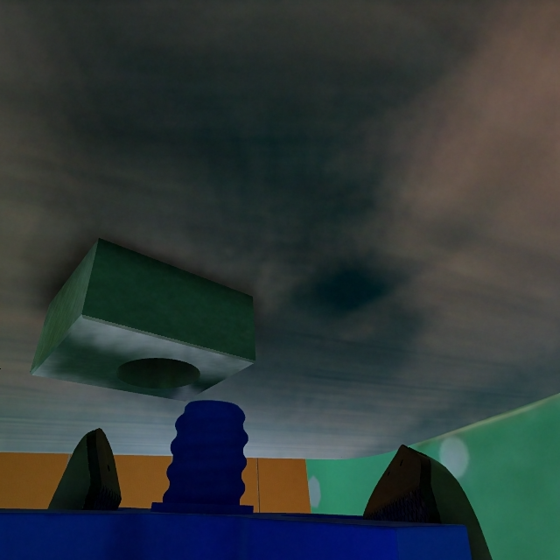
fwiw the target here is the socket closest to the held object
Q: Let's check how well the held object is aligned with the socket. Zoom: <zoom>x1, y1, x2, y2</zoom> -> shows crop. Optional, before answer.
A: <zoom>40, 250, 350, 560</zoom>
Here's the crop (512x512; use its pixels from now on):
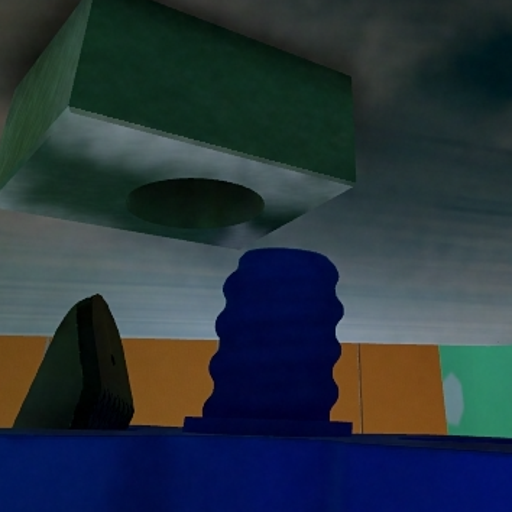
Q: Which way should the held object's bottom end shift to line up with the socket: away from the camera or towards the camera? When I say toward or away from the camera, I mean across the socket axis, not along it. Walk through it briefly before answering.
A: Leading end at (288, 257), socket at (196, 205)
Gap along the axis ≈ 5.4 mm
Pushed straight in, it lands at (288, 228)
Its miss has a component of 23.3 px away from the camera
Scale that way ≈ 2.03 px/mm
Offset = 23.3 / 2.03 = 11.5 mm
=> Towards
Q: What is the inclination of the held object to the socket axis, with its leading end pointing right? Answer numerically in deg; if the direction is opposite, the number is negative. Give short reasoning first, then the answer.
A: Leading end at (288, 257)
30 mm back along its center line: (268, 446)
If it were straight, that would be at (285, 445)
The difference has a component of 15.7 px left
At about 6.31 px/mm, that's 15.7 / 6.31 = 2.5 mm
Its tail end leans asin(2.5 / 30) = 5° that way, so its leading end points right
=> +5
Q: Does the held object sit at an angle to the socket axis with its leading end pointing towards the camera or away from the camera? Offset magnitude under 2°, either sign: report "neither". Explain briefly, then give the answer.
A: If it were straight, the held object would be seen about 72° from end-on
It's seen about 79° from end-on
Its tail end leans 79 - 72 = 7° away from the camera, so its leading end points towards the camera
=> Towards
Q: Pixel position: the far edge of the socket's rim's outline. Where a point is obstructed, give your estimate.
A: (198, 229)
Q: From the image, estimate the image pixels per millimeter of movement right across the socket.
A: 6.1
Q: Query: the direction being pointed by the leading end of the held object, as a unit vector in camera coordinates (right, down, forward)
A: [0.03, -0.87, 0.49]
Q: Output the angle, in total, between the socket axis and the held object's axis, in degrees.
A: 8°
